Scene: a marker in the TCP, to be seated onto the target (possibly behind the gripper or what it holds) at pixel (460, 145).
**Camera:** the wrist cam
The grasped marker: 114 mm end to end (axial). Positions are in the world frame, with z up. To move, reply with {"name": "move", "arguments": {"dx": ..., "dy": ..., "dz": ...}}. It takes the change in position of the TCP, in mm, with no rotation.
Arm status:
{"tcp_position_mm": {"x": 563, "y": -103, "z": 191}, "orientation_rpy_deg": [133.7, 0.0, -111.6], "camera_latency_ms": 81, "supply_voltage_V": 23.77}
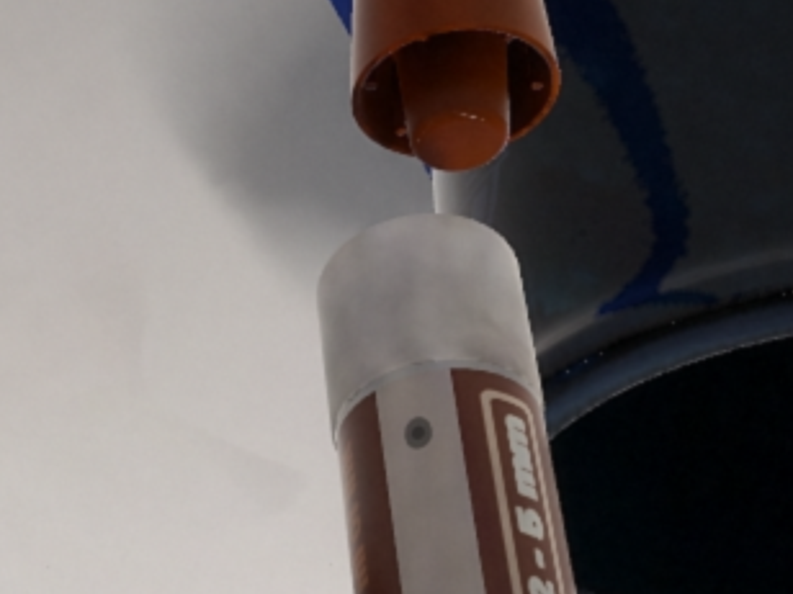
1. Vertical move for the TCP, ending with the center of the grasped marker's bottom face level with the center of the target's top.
{"name": "move", "arguments": {"dx": 0, "dy": 0, "dz": -12}}
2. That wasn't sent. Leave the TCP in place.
{"name": "move", "arguments": {"dx": 0, "dy": 0, "dz": 0}}
